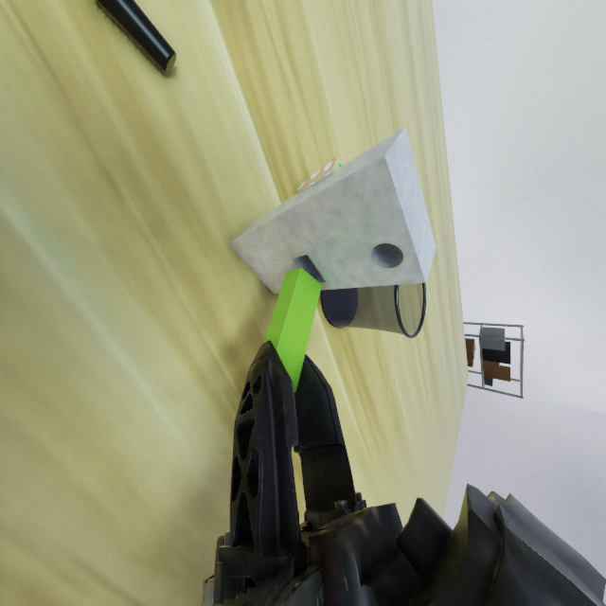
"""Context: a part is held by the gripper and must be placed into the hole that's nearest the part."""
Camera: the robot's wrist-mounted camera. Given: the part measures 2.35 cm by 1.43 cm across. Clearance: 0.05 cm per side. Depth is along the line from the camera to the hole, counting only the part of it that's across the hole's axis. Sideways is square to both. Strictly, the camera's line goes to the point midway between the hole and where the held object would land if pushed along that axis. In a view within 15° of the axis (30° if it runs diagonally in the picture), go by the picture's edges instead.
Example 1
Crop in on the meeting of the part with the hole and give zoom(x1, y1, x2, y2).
zoom(220, 250, 390, 420)
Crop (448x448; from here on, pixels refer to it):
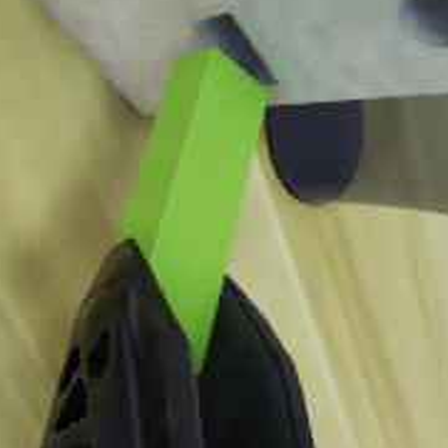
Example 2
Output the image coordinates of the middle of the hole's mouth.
x=234, y=53
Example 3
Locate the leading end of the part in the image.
x=223, y=73
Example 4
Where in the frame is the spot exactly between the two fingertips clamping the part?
x=170, y=255
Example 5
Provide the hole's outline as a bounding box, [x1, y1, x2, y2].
[189, 12, 279, 89]
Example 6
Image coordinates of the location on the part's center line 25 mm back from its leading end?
x=199, y=159
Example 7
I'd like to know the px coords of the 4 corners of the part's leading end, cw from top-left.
x=175, y=55, x=214, y=44, x=270, y=91, x=231, y=97
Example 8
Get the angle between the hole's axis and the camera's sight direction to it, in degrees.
54
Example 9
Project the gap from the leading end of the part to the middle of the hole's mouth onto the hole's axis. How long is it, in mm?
4.1 mm
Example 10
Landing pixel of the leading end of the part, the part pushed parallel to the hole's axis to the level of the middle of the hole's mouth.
x=230, y=62
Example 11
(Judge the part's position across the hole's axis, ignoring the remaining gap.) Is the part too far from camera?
Yes
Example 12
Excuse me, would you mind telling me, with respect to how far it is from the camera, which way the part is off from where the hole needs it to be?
Too far from the camera
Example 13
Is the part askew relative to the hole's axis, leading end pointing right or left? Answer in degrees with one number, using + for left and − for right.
17
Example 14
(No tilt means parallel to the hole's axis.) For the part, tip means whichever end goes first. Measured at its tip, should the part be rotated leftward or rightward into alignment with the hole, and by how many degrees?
Rightward, 17°
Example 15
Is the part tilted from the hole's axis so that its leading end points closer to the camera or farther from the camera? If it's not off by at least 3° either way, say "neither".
closer
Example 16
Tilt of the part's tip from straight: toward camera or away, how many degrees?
Toward, 5°
